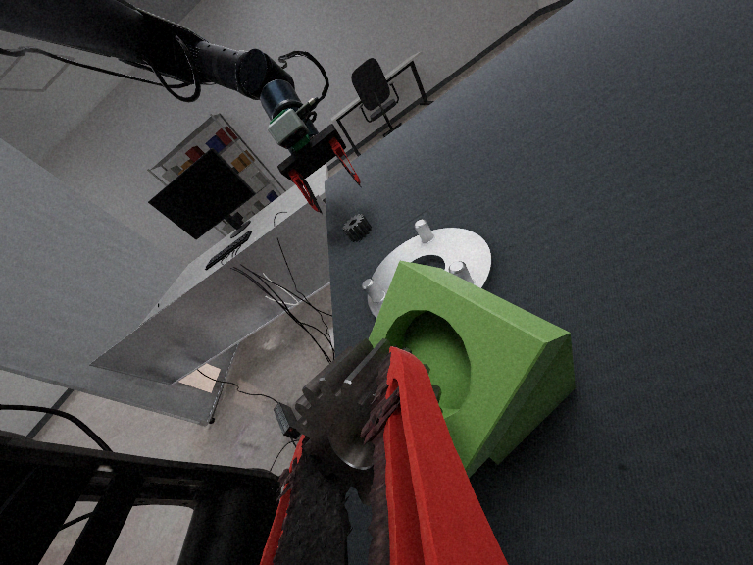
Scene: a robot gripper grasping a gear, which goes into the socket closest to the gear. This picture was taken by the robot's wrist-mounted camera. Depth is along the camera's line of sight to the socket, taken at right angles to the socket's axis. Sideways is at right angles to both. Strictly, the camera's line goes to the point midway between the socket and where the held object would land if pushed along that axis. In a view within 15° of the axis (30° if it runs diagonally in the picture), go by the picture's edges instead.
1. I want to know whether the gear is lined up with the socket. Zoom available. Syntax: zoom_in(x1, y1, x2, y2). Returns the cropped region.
zoom_in(210, 230, 480, 500)
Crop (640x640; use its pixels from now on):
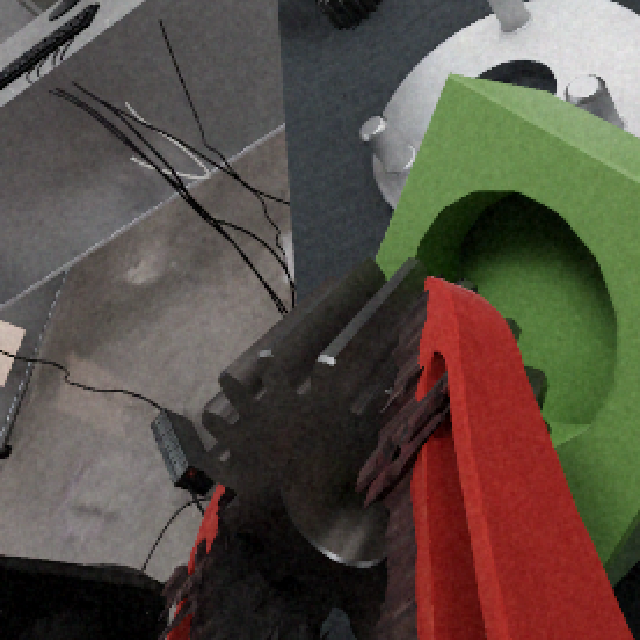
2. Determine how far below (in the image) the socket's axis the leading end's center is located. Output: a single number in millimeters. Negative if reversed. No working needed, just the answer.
+6
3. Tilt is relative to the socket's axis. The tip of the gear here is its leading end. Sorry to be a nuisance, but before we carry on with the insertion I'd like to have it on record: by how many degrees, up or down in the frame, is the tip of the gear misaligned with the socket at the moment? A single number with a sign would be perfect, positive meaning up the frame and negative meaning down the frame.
+25°
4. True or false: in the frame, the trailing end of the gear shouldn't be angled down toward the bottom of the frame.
True
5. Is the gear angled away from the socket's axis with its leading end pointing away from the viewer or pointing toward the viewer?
Away
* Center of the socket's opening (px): (497, 313)
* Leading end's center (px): (416, 378)
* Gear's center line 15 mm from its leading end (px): (373, 446)
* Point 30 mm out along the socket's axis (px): (381, 344)
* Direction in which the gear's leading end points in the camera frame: [0.43, -0.24, 0.87]
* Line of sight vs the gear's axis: 44 degrees
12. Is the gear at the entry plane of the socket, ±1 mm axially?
No
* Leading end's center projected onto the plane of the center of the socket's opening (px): (505, 348)
